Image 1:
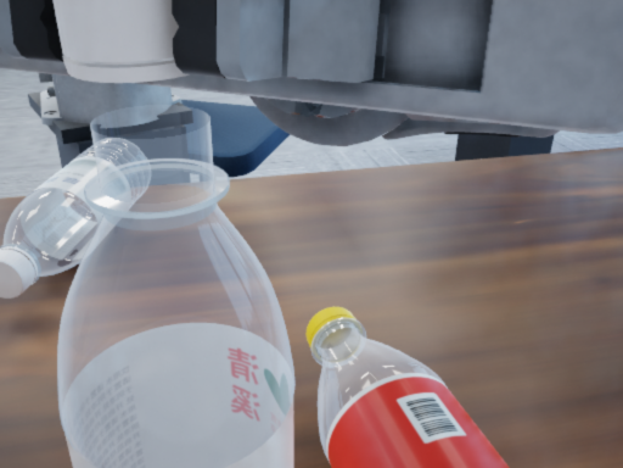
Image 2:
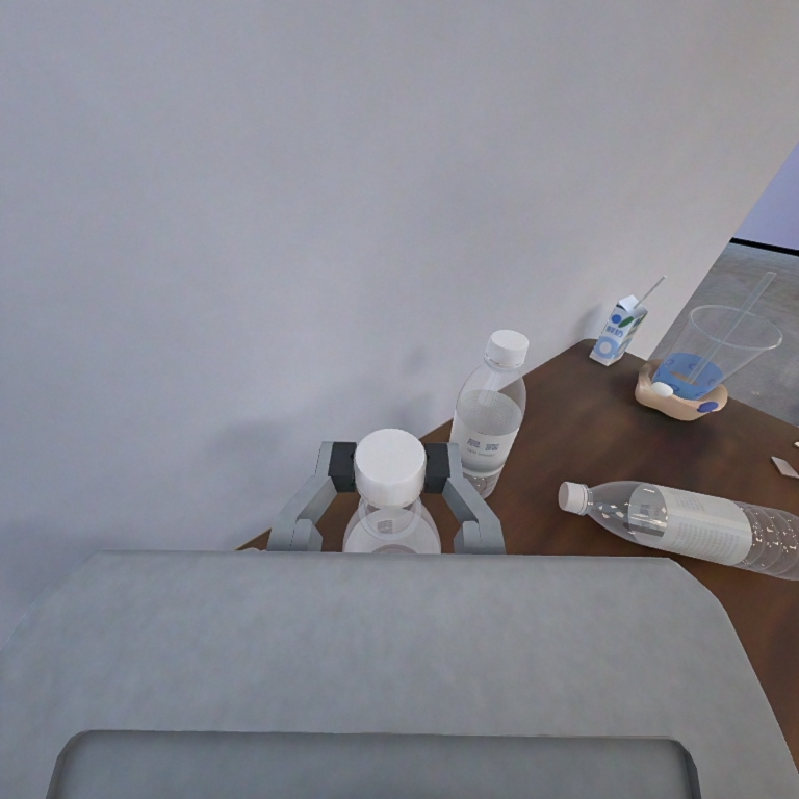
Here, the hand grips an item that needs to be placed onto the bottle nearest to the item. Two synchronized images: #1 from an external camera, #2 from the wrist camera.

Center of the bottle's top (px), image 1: [158, 180]
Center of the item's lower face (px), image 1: [143, 64]
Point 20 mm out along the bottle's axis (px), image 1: [149, 95]
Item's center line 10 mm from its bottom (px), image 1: [135, 15]
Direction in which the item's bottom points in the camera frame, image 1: [0.02, 0.88, 0.48]
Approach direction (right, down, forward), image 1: [-0.01, 0.89, 0.46]
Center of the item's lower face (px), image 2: [390, 478]
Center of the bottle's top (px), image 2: [390, 507]
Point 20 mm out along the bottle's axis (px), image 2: [389, 486]
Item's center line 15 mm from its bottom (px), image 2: [390, 458]
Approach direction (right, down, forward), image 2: [0.00, 0.73, 0.69]
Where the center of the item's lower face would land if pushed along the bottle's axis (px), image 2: [391, 506]
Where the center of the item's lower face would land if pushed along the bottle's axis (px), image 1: [156, 180]
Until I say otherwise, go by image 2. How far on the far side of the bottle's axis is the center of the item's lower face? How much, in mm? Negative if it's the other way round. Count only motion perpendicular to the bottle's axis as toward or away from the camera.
0.1
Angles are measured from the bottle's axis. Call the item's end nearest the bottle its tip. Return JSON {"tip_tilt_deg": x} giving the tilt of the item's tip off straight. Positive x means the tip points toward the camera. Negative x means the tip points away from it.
{"tip_tilt_deg": 2}
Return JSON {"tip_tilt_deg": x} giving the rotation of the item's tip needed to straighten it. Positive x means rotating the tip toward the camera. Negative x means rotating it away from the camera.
{"tip_tilt_deg": -2}
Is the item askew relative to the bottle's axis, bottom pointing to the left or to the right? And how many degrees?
Left, 1 degree
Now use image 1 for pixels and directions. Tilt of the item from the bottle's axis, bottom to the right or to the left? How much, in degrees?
Right, 2 degrees
